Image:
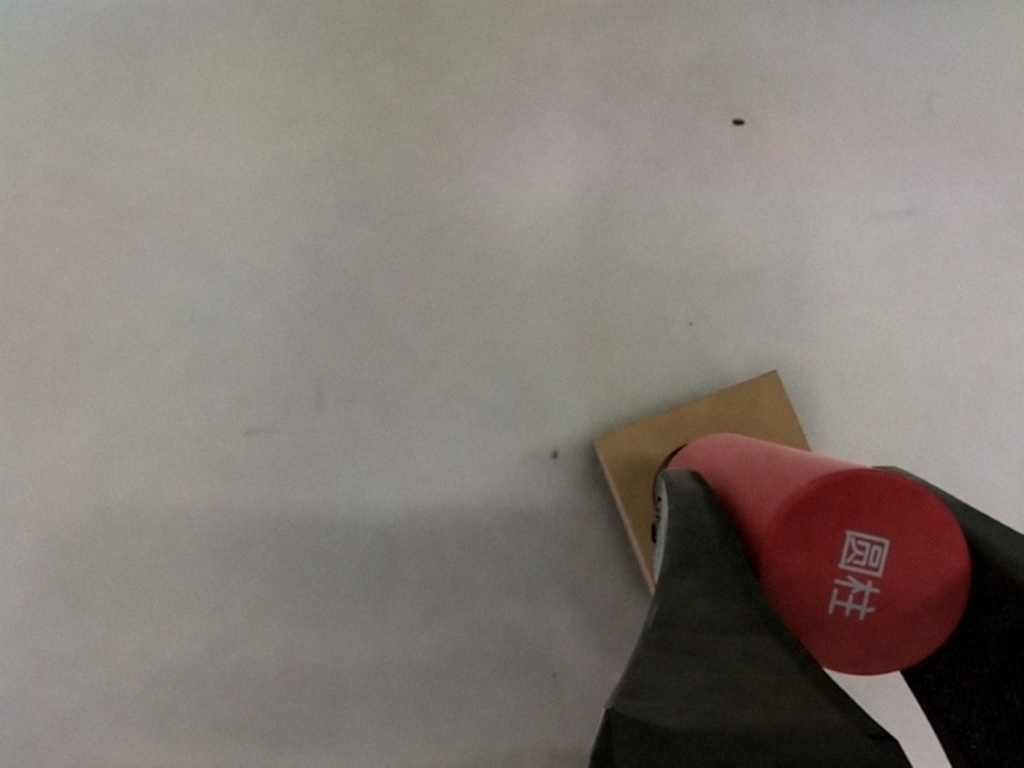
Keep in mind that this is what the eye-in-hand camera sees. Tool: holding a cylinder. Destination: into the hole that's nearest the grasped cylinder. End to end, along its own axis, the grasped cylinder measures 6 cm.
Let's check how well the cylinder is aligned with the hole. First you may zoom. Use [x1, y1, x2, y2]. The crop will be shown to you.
[580, 310, 960, 690]
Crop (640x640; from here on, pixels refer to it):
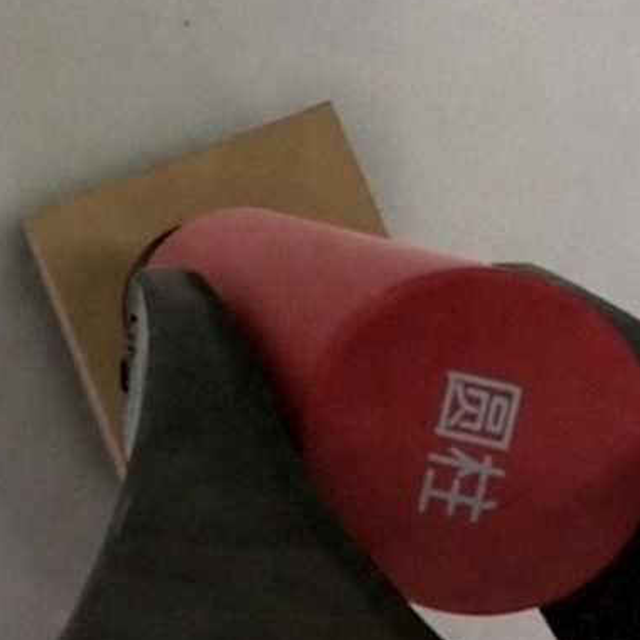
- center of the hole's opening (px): (218, 311)
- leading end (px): (242, 312)
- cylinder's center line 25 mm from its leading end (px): (308, 353)
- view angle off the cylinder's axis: 19°
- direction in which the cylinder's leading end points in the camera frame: [0.03, -0.02, 1.00]
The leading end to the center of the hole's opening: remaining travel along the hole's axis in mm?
Can't tell exactly from nearly end-on: roughly 20 to 40 mm. A side view would settle it.
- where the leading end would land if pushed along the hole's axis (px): (202, 300)
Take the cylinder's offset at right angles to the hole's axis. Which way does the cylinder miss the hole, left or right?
left
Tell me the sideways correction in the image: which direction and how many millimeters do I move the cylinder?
Right, 2.4 mm
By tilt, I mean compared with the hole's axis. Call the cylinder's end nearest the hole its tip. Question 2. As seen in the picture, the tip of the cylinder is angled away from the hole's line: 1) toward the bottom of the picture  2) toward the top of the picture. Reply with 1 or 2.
2
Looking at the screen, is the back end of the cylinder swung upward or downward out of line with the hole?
downward
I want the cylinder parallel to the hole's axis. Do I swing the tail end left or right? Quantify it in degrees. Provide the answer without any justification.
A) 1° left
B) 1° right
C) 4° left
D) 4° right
C
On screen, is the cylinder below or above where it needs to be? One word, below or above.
above
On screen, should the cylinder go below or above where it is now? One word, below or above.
below
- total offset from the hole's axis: 2.9 mm
